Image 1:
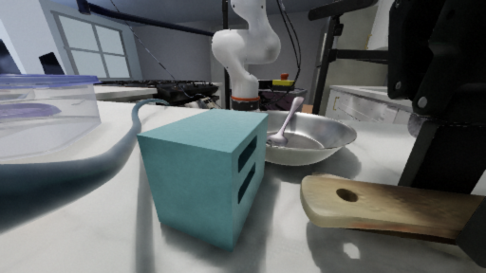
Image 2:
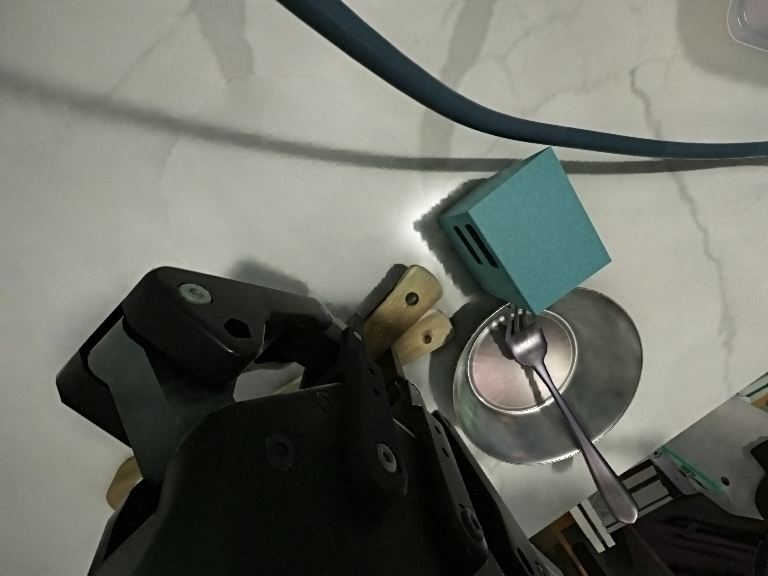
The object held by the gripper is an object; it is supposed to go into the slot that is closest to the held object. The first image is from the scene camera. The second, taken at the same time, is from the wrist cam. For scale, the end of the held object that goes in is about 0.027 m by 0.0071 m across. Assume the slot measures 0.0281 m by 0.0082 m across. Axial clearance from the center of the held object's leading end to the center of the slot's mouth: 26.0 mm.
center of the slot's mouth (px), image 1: [248, 180]
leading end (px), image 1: [300, 195]
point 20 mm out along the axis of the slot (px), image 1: [287, 190]
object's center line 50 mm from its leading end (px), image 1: [430, 213]
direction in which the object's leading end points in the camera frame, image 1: [-0.98, -0.06, 0.21]
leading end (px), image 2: [432, 274]
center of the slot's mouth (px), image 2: [468, 245]
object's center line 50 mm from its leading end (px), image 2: [375, 332]
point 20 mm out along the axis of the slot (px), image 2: [440, 267]
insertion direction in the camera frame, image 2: [0.78, -0.62, -0.09]
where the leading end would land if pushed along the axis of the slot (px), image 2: [467, 247]
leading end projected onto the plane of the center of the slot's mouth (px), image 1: [248, 182]
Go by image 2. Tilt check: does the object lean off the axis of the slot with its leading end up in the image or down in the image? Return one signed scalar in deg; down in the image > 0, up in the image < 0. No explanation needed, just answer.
-8.0
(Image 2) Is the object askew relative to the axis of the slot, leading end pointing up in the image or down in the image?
up
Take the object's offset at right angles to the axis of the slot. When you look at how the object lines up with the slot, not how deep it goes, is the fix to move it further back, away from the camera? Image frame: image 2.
No
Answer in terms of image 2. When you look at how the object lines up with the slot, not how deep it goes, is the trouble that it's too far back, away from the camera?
Yes
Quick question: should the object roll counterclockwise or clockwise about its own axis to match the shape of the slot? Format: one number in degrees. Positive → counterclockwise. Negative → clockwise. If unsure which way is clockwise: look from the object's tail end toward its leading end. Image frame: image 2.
-0.2
